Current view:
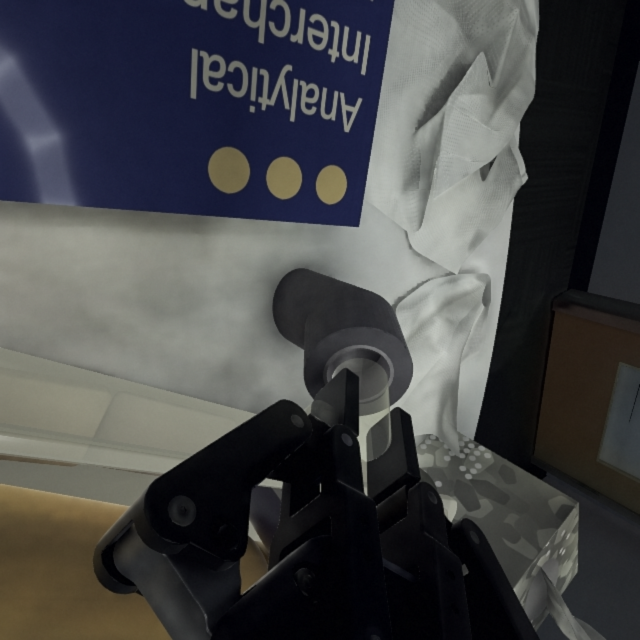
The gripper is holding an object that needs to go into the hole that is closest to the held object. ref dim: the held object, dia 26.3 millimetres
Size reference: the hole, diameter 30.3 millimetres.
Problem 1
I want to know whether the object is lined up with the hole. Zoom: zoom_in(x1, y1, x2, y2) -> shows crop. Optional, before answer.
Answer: zoom_in(290, 320, 430, 460)
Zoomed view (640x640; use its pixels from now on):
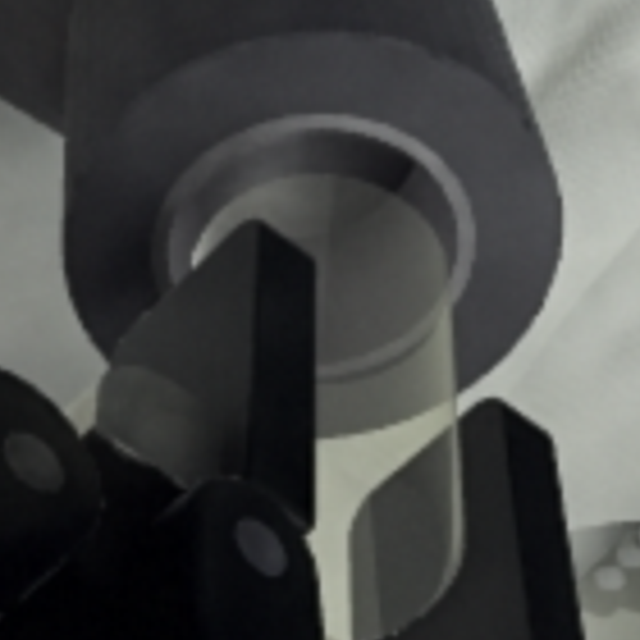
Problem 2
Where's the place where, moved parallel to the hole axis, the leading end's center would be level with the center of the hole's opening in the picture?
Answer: [314, 254]
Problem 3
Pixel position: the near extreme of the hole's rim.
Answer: [293, 130]
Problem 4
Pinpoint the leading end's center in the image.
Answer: [319, 282]
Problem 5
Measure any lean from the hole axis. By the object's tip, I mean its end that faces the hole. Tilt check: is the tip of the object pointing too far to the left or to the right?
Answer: right
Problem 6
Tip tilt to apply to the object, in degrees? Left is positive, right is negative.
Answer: +6°
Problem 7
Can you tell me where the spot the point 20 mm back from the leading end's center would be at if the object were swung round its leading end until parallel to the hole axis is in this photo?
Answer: [340, 413]
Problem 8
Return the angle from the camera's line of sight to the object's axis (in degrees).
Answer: 36°
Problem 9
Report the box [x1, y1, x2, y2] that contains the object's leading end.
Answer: [191, 174, 449, 384]
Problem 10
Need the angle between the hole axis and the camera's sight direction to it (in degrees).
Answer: 37°
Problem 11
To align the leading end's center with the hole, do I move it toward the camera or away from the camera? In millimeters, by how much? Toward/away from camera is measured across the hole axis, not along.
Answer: toward, 0.5 mm
